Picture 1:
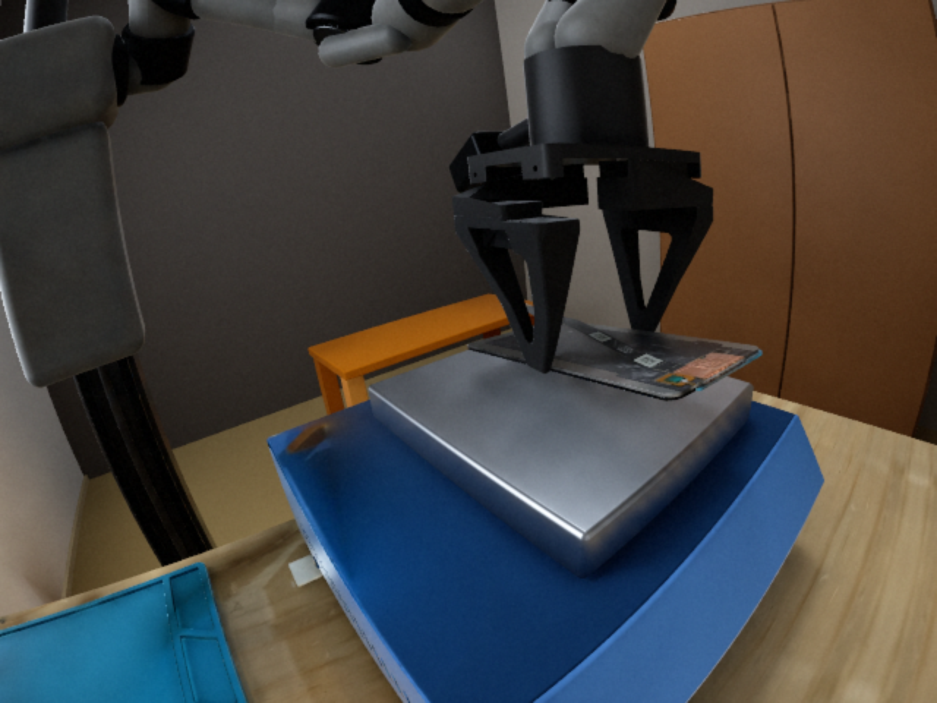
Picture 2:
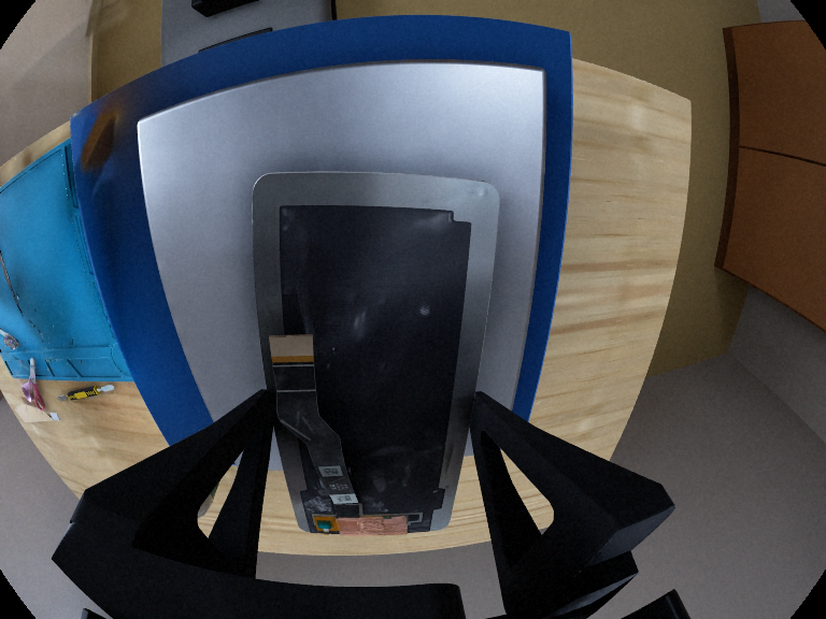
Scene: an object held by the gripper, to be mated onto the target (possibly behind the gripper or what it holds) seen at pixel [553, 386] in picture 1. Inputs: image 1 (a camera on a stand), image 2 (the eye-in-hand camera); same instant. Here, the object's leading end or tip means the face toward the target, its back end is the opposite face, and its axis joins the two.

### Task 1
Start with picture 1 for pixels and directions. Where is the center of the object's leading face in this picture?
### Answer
[597, 350]
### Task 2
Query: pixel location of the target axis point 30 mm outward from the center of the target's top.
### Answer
[551, 335]
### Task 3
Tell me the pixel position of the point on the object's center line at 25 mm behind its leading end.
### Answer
[592, 302]
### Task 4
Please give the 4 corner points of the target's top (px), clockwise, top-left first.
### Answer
[362, 382], [539, 323], [763, 385], [584, 537]
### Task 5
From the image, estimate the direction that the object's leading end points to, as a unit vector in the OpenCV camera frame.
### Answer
[0.16, 0.96, 0.23]
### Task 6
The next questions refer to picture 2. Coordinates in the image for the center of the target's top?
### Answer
[341, 320]
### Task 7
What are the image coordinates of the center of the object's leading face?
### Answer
[372, 409]
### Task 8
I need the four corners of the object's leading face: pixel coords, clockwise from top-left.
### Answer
[254, 173], [500, 183], [447, 527], [300, 530]
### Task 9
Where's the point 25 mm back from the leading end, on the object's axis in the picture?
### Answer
[374, 456]
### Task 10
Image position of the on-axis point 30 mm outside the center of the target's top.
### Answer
[332, 366]
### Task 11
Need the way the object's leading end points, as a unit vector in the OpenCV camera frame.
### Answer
[-0.12, -0.32, 0.94]
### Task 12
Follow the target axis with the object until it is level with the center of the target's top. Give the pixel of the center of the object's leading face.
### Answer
[372, 369]
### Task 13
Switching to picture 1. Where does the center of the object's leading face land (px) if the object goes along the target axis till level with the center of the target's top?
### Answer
[597, 392]
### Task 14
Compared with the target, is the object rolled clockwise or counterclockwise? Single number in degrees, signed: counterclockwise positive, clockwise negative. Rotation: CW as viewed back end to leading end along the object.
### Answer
-5
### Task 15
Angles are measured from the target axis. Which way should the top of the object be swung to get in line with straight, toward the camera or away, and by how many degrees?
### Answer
Toward the camera, 6°
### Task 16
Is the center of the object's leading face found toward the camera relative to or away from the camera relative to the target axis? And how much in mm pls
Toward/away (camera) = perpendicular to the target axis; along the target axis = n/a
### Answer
Toward, 9 mm
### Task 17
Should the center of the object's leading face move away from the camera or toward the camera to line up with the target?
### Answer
Away
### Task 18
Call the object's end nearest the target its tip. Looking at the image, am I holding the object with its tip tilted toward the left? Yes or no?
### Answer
No
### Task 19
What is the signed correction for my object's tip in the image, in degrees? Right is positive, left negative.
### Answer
-4°
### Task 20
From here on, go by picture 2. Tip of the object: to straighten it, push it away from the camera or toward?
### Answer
Toward
